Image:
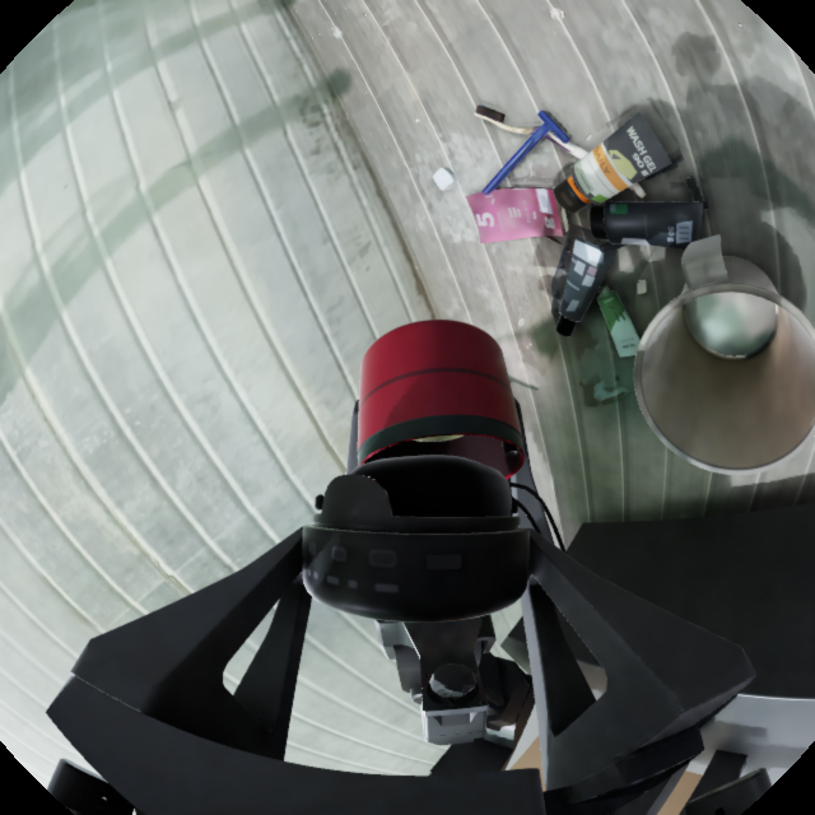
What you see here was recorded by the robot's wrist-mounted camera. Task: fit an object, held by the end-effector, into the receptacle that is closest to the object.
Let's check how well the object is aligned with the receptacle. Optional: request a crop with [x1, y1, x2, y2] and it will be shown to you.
[200, 210, 660, 670]
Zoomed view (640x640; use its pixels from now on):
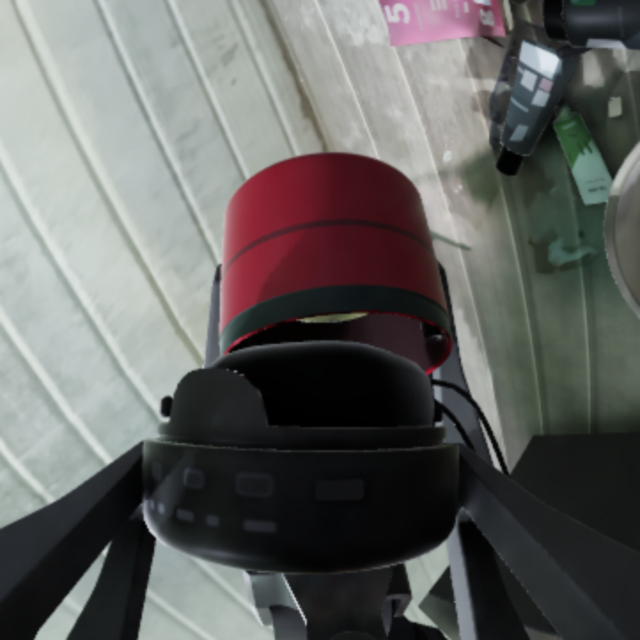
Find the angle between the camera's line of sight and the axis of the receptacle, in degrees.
69
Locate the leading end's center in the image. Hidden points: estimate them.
[320, 349]
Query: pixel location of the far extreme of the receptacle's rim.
[338, 398]
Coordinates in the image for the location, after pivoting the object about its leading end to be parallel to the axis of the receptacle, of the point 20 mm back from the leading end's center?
[326, 436]
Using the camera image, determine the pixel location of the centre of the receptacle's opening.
[337, 364]
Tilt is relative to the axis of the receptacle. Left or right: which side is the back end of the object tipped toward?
Left
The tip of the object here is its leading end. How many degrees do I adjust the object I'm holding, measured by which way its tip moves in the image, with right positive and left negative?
-5°
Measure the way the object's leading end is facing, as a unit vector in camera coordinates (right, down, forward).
[0.02, -0.95, 0.30]
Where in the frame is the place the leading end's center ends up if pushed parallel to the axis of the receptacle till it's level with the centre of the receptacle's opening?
[318, 321]
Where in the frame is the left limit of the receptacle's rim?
[226, 373]
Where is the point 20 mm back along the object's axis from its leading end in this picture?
[319, 439]
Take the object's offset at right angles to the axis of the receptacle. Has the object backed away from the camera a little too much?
No
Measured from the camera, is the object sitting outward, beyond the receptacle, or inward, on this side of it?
Inward
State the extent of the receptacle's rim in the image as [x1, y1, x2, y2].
[225, 313, 448, 399]
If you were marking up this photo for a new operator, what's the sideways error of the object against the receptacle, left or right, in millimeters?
Left, 3.9 mm
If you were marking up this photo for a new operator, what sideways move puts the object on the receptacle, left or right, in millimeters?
Right, 3.9 mm
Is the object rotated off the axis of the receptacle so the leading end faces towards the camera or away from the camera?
Towards
